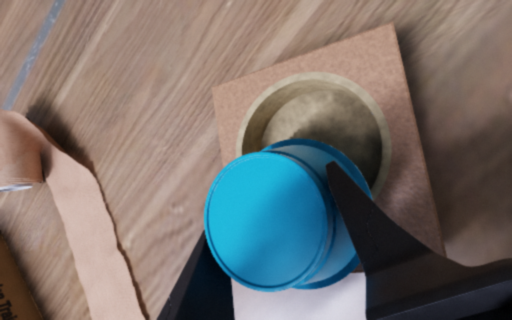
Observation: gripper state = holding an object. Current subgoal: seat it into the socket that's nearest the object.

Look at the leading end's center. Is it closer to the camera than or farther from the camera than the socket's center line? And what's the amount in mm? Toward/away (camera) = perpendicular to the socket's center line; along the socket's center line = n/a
farther, 3.1 mm
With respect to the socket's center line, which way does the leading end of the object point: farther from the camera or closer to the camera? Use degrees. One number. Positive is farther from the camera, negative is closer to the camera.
-1
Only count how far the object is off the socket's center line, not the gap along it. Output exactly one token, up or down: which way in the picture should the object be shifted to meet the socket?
up
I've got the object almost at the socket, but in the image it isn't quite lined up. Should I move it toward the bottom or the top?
top
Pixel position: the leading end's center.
(296, 211)
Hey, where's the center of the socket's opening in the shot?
(304, 151)
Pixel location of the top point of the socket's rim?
(300, 80)
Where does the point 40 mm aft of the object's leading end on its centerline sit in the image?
(262, 219)
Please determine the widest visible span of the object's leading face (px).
150 px
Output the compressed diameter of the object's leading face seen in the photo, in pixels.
138 px
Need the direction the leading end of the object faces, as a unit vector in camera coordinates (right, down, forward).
[0.47, 0.07, 0.88]
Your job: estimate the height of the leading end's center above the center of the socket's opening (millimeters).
9.3 mm
